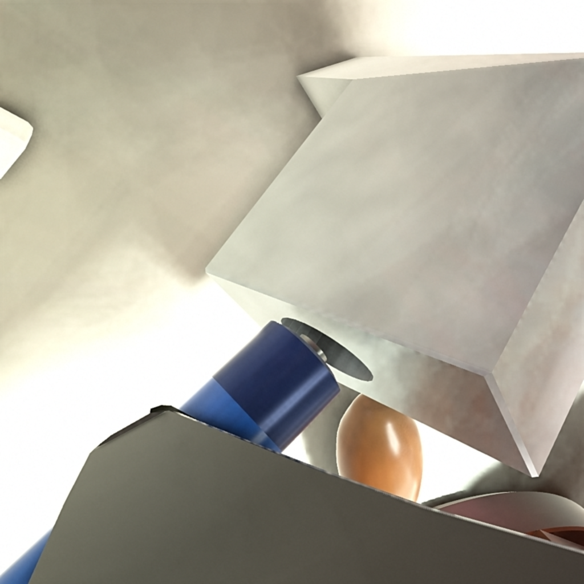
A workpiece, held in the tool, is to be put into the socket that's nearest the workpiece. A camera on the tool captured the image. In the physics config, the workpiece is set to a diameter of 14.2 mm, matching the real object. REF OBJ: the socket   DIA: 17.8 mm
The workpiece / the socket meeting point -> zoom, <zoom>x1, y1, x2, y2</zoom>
<zoom>130, 190, 470, 530</zoom>
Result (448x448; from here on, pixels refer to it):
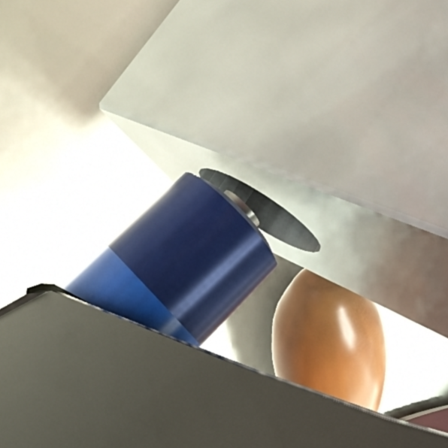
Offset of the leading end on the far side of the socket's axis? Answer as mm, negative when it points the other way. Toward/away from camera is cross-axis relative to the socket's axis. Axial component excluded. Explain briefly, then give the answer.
Leading end at [242, 207], socket at [258, 211]
Gap along the axis ≈ 2.7 mm
Pushed straight in, it lands at [255, 187]
Its miss has a component of 17.9 px closer to the camera
Scale that way ≈ 1.95 px/mm
Offset = 17.9 / 1.95 = 9.2 mm
Answer: -9.2
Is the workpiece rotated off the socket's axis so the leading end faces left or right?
right
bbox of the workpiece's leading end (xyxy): [204, 167, 282, 246]
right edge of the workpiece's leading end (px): [281, 246]
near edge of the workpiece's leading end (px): [248, 196]
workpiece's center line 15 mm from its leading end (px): [141, 306]
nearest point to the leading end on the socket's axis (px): [246, 228]
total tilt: 12 deg
